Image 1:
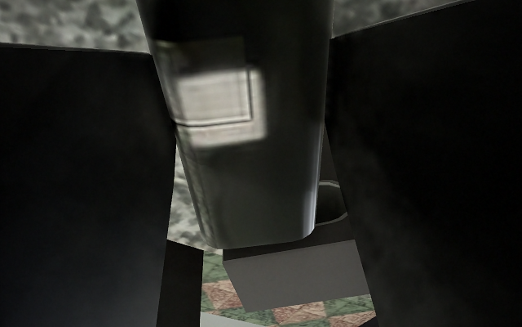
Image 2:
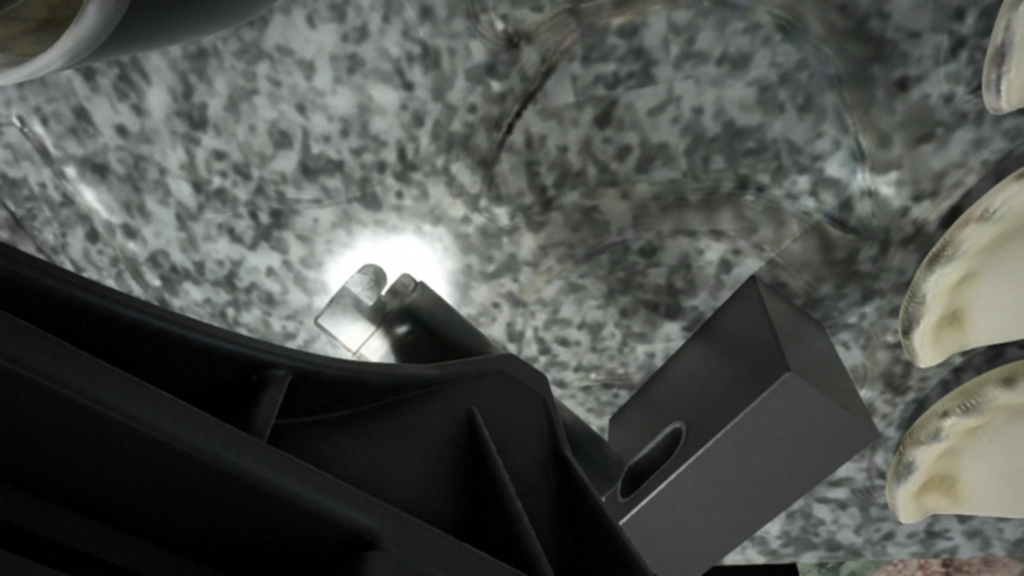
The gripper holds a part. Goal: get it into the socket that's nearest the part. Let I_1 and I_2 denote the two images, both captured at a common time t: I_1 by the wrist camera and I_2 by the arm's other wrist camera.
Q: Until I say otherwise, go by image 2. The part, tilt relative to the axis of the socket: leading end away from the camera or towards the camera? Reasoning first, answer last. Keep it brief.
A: If it were straight, the part would be seen about 68° from end-on
It's seen about 63° from end-on
Its tail end leans 68 - 63 = 5° towards the camera, so its leading end points away from the camera
Final answer: away
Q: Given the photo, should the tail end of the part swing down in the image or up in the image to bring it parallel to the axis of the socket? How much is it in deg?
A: down, 6°
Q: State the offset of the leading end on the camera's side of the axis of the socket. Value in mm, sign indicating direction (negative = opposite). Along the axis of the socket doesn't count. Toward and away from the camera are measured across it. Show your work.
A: Image 2: leading end at (594, 491), socket at (650, 460)
Image 1: leading end at (258, 224), socket at (299, 205)
Let g be the gap along the axis, d the offset away from image 2's camera, and s the offset downward in image 2
s ≈ 14.3 mm
In image 2 it looks 7.4 mm out along the axis: 0.91 g + 0.41 d - 0.02 s = 7.4
In image 1 it looks -9.3 mm across the axis (right is positive): -0.54 d - 0.84 s = -9.3
Solving: g = 10.7 mm, d = -5.0 mm
Final answer: 5.0
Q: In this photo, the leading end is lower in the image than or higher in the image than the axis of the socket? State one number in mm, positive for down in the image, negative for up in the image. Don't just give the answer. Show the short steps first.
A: Leading end at (594, 491), socket at (650, 460)
Gap along the axis ≈ 10.7 mm
Pushed straight in, it lands at (628, 513)
Its miss has a component of 56.5 px down in the image
Scale that way ≈ 3.96 px/mm
Offset = 56.5 / 3.96 = 14.3 mm
Final answer: 14.3
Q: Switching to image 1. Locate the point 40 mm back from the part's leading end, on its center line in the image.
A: (241, 54)
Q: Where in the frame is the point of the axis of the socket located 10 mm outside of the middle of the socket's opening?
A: (293, 178)
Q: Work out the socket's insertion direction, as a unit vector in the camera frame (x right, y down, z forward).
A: [0.19, 0.71, 0.68]
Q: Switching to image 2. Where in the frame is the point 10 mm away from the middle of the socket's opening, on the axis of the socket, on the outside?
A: (619, 439)
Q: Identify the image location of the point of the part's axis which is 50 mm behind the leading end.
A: (441, 364)
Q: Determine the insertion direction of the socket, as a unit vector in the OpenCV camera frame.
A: [0.82, 0.56, 0.12]
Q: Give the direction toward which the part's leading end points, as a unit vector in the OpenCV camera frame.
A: [0.74, 0.65, 0.19]
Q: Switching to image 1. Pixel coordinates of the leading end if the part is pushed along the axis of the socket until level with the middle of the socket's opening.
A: (267, 252)
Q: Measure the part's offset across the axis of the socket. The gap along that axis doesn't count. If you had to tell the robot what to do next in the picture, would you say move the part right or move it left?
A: I'd say move it right.
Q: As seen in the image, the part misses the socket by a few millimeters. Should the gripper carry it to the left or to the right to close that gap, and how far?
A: To the right, 10.2 mm
